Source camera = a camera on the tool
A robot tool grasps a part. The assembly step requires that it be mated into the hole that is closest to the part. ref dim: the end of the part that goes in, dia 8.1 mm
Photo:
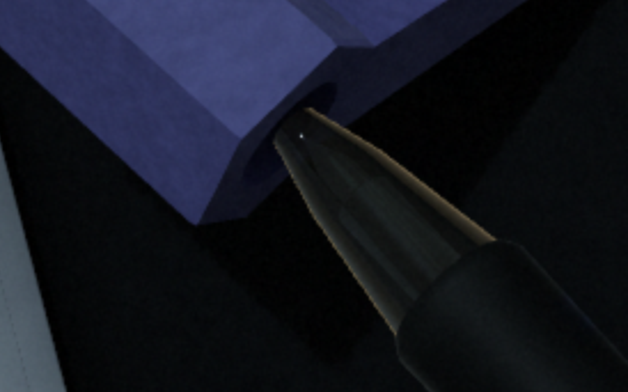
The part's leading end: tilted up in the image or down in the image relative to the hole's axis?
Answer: up
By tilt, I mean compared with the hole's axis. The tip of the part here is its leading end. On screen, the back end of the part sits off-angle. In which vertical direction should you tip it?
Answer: Up
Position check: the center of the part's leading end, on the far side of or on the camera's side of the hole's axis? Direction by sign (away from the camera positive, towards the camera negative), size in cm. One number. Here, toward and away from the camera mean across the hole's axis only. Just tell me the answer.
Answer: -0.48
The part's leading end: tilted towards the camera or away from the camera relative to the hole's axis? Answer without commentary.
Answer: away
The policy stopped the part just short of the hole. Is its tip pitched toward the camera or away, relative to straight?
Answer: Its tip is pitched away from the camera.
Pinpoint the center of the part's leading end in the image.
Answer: x=293, y=127
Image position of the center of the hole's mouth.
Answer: x=289, y=135
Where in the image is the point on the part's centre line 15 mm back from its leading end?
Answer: x=434, y=273
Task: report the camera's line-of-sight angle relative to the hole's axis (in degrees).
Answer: 75.7
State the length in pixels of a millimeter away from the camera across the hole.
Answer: 3.4
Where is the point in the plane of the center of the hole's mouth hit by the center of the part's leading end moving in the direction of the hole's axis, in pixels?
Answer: x=282, y=117
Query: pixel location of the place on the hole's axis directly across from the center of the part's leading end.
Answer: x=300, y=144
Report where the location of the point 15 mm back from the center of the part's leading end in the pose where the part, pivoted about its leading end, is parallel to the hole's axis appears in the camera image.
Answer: x=451, y=268
